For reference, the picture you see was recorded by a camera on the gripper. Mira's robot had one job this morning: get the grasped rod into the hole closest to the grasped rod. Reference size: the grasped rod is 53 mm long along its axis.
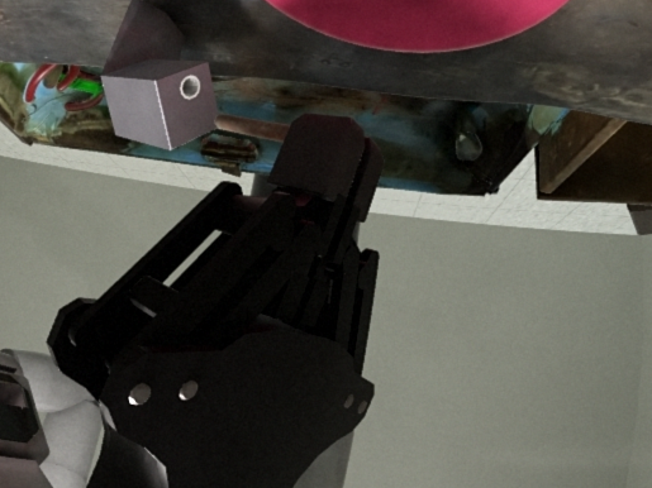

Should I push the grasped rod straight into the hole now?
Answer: No. Move the grasped rod 9.5 mm toward the top of the picture and 0.7 mm to the far side. Then slide it straight in.
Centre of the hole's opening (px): (190, 87)
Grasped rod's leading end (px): (217, 120)
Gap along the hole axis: 16.8 mm
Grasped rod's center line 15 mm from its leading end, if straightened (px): (251, 126)
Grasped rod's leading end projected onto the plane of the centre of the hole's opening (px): (184, 114)
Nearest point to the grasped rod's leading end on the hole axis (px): (223, 90)
